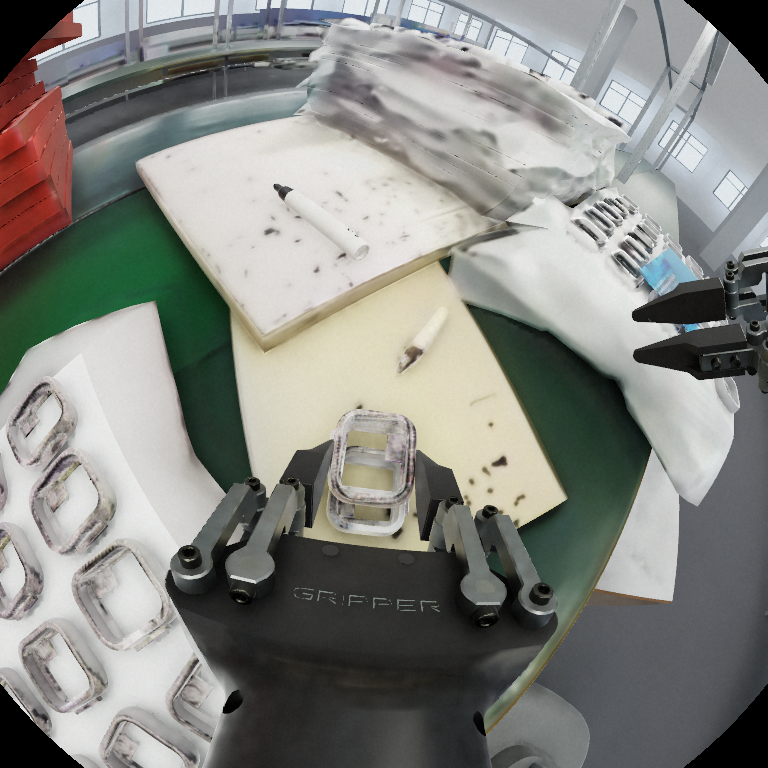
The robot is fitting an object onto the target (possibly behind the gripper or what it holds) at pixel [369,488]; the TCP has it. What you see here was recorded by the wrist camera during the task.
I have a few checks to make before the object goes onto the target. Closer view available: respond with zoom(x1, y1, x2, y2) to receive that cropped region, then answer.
zoom(240, 320, 500, 580)
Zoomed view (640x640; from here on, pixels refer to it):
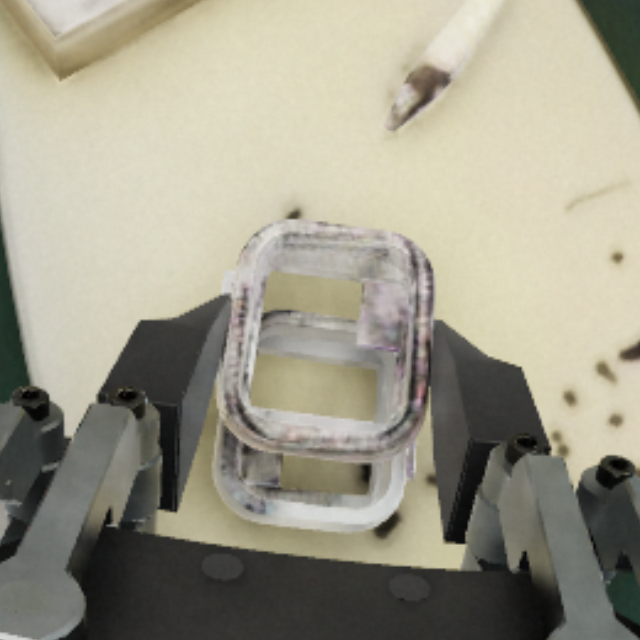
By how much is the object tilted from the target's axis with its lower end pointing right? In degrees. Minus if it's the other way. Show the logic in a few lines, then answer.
Lower end at x=327, y=345
10 mm back along its center line: x=330, y=332
If it were straight, that would be at x=336, y=332
The difference has a component of 6.0 px left
At about 4.86 px/mm, that's 6.0 / 4.86 = 1.2 mm
Its back end leans asin(1.2 / 10) = 7° that way, so its lower end points right
Answer: 7
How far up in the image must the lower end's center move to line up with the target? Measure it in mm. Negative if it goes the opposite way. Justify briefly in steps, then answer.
Lower end at x=327, y=345, target at x=319, y=414
Gap along the axis ≈ 10.0 mm
Pushed straight on, it lands at x=319, y=358
Its miss has a component of 56.3 px up in the image
Scale that way ≈ 4.32 px/mm
Offset = 56.3 / 4.32 = 13.0 mm
Answer: -13.0
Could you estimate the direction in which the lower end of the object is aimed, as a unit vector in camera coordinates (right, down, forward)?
[-0.09, 0.49, 0.87]
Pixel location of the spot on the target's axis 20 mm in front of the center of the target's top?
x=336, y=394
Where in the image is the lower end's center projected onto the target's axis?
x=327, y=404
